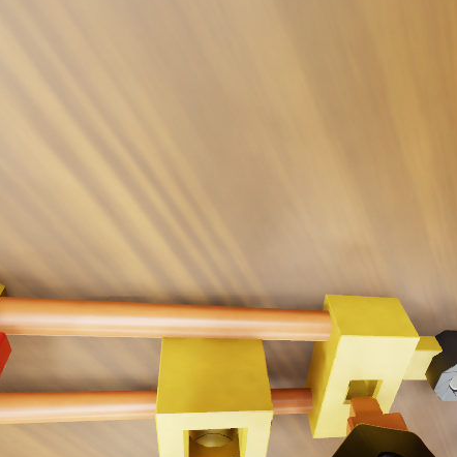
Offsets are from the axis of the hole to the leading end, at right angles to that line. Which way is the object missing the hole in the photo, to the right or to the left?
It's missing it to the left.
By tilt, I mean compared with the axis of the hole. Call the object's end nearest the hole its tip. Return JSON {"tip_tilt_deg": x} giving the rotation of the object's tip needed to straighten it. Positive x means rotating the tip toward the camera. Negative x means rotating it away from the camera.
{"tip_tilt_deg": 9}
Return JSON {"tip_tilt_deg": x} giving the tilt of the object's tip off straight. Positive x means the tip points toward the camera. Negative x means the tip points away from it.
{"tip_tilt_deg": -9}
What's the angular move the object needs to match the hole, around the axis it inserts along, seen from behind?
7 degrees clockwise
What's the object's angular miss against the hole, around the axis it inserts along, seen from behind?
7 degrees counterclockwise
